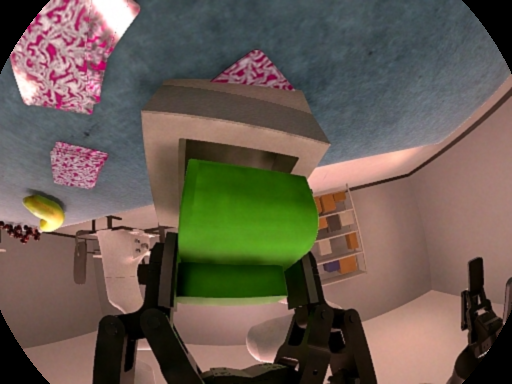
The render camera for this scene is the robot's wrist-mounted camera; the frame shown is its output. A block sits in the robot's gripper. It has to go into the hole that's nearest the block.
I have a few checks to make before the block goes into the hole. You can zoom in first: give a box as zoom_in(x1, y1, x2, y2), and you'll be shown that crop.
zoom_in(130, 110, 360, 340)
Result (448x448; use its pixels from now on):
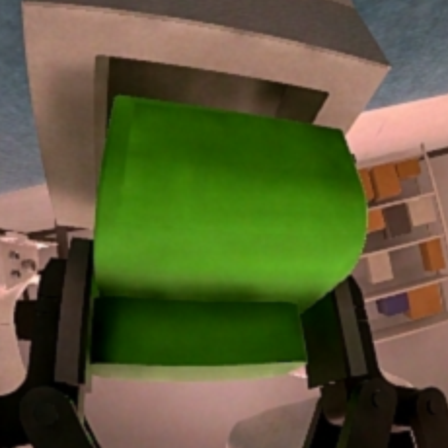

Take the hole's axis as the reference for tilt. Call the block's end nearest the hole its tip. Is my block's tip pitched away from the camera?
Yes.

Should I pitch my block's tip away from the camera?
No.

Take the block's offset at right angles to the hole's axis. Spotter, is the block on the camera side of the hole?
No

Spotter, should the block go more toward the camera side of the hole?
Yes

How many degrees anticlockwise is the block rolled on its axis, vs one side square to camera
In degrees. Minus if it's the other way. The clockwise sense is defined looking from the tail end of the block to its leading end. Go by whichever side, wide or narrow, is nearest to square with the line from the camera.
-15

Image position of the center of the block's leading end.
(210, 186)

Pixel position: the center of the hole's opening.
(195, 153)

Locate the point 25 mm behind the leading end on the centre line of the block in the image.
(214, 259)

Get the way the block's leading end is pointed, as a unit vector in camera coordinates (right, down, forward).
[-0.10, -0.75, 0.65]

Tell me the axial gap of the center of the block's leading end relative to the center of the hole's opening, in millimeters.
10.1 mm

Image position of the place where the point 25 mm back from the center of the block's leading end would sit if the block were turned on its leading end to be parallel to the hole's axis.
(214, 260)

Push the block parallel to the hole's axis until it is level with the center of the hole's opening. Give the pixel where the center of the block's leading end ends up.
(208, 160)
